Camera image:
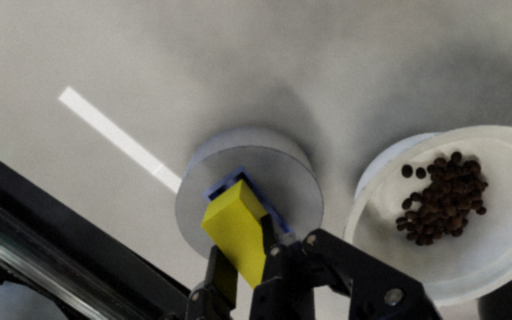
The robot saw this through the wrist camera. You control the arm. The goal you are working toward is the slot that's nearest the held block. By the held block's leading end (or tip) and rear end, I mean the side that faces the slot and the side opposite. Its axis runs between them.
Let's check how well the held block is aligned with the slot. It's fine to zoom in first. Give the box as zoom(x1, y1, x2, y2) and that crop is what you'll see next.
zoom(160, 110, 340, 290)
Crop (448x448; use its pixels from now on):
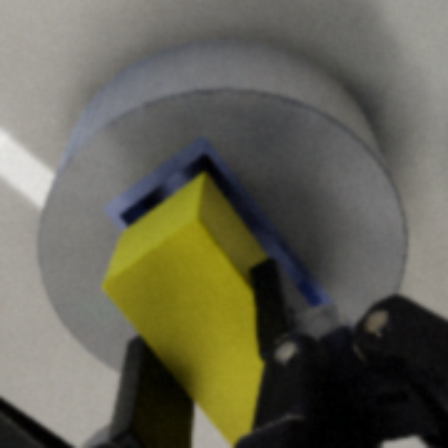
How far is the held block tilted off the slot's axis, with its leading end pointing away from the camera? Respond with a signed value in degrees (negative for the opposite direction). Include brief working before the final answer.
If it were straight, the held block would be seen about 37° from end-on
It's seen about 30° from end-on
Its rear end leans 37 - 30 = 7° toward the camera, so its leading end points away from the camera
Final answer: 7
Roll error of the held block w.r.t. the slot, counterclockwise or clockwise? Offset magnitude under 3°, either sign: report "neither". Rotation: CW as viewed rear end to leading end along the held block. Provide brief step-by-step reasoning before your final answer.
Across its leading end, its midline runs from (180, 308) to (268, 256)
Matched to the slot, that would run from (180, 308) to (268, 256)
So it's rolled about 0°
Final answer: neither
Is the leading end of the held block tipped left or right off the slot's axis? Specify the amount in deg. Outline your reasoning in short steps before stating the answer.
Leading end at (223, 282)
20 mm back along its center line: (223, 323)
If it were straight, that would be at (224, 331)
The difference has a component of 1.5 px left
At about 3.97 px/mm, that's 1.5 / 3.97 = 0.4 mm
Its rear end leans asin(0.4 / 20) = 1° that way, so its leading end points right
Final answer: Right, 1°
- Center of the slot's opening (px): (224, 260)
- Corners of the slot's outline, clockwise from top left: (114, 210), (207, 153), (326, 307), (239, 354)
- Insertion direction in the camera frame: [-0.03, -0.42, 0.91]
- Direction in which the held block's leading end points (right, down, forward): [-0.01, -0.31, 0.95]
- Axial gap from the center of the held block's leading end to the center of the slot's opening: 10.4 mm
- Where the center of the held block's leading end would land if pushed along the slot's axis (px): (223, 260)
